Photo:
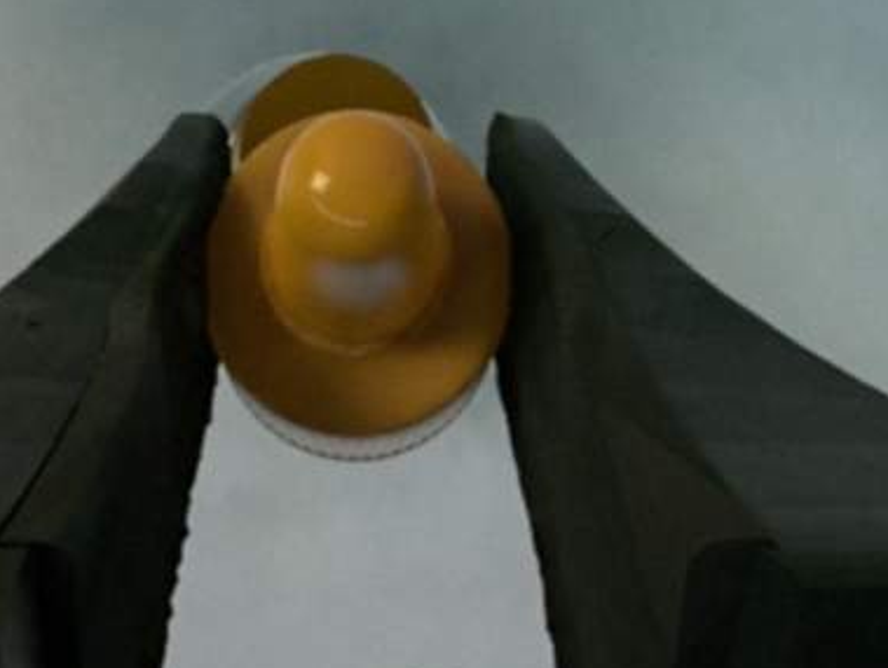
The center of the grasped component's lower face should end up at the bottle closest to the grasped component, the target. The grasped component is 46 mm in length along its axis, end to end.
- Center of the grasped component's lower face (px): [356, 301]
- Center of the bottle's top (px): [338, 151]
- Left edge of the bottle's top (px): [238, 150]
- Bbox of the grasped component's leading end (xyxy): [215, 162, 497, 463]
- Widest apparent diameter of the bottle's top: 203 px
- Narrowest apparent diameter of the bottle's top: 194 px
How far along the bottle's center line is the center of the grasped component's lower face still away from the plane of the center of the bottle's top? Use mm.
Can't tell exactly from nearly end-on: probably 10 to 25 mm. A side view would help.
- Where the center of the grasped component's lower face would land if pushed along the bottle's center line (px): [348, 301]
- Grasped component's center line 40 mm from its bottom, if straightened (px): [398, 299]
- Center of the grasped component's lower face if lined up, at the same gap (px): [345, 135]
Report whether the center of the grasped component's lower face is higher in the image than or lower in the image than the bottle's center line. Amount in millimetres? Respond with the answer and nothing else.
Lower, 17.8 mm
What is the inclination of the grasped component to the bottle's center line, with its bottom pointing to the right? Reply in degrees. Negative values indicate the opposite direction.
4
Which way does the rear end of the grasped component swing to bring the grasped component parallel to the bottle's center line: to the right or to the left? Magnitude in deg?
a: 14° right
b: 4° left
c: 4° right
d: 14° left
c
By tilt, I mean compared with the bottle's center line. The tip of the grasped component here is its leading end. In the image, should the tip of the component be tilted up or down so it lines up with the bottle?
up
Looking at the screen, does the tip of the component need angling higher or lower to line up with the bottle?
Higher
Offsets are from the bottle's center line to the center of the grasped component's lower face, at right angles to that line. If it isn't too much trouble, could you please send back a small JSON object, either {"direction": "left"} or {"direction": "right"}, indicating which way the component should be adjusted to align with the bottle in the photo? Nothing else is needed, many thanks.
{"direction": "left"}
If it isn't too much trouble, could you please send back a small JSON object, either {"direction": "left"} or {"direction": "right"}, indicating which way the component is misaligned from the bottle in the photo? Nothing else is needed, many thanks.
{"direction": "right"}
